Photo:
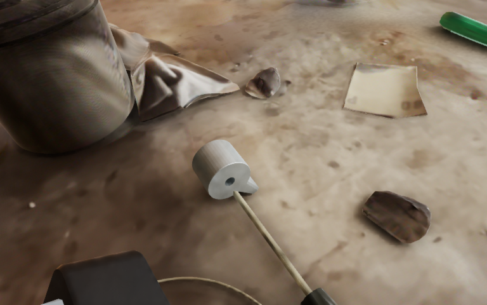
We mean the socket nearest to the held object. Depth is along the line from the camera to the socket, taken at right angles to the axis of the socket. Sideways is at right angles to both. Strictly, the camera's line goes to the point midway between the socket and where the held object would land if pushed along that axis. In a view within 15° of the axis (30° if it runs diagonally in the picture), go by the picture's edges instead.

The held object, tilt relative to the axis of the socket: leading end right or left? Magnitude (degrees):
Left, 1 degree
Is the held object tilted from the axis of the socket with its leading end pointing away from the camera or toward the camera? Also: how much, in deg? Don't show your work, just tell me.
0 degrees
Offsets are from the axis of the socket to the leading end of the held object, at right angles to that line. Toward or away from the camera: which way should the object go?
Toward the camera
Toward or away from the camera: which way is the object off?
Away from the camera
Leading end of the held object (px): (233, 190)
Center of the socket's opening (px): (229, 181)
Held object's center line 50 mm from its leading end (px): (277, 250)
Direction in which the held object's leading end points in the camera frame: [-0.51, -0.59, 0.63]
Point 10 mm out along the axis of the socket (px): (237, 192)
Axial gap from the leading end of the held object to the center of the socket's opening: 2.8 mm
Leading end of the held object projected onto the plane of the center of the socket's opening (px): (231, 187)
